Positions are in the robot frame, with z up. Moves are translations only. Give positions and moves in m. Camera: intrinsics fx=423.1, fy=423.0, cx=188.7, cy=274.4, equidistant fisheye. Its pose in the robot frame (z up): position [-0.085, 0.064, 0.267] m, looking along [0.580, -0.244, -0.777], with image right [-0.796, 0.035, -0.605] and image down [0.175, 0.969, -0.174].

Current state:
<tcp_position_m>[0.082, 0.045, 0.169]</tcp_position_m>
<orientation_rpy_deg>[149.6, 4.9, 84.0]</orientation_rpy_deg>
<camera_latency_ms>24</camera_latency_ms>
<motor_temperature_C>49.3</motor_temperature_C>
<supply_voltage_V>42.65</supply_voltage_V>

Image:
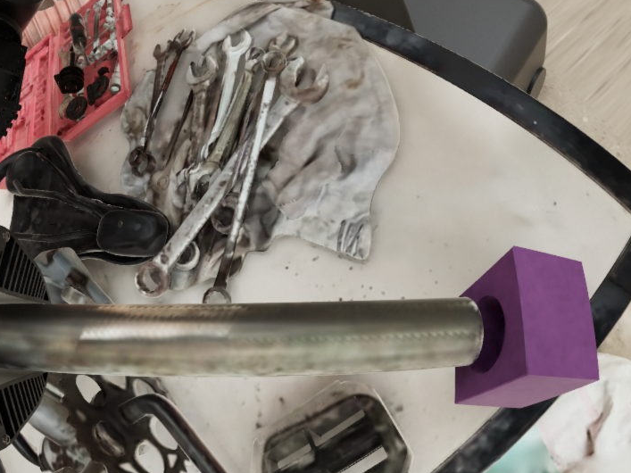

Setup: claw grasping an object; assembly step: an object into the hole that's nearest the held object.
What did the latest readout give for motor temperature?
49.3 C
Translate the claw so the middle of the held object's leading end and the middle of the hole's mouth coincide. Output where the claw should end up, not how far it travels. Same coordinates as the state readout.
[0.075, 0.047, 0.167]
